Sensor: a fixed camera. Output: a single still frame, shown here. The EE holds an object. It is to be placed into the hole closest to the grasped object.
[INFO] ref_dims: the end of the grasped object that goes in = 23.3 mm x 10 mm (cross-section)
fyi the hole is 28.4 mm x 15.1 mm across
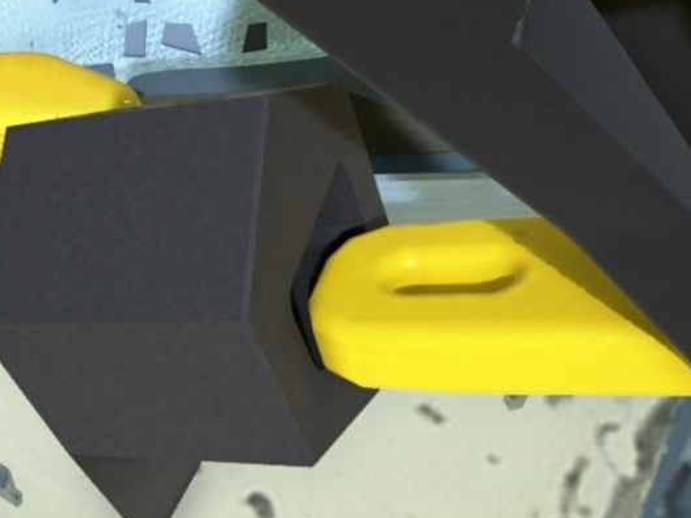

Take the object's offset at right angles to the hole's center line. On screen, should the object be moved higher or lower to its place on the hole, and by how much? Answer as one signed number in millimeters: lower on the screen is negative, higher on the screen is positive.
+5.2 mm
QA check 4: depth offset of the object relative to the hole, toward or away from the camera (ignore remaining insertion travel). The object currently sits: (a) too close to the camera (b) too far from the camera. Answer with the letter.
a
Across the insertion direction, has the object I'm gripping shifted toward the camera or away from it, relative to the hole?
It has shifted toward the camera.
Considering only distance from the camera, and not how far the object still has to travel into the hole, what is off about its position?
It is too close to the camera
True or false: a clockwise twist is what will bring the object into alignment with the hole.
False
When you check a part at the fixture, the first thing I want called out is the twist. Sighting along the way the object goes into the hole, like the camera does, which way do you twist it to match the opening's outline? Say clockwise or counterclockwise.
counterclockwise
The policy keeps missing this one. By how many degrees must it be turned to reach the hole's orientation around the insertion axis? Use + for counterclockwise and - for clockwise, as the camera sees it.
5°
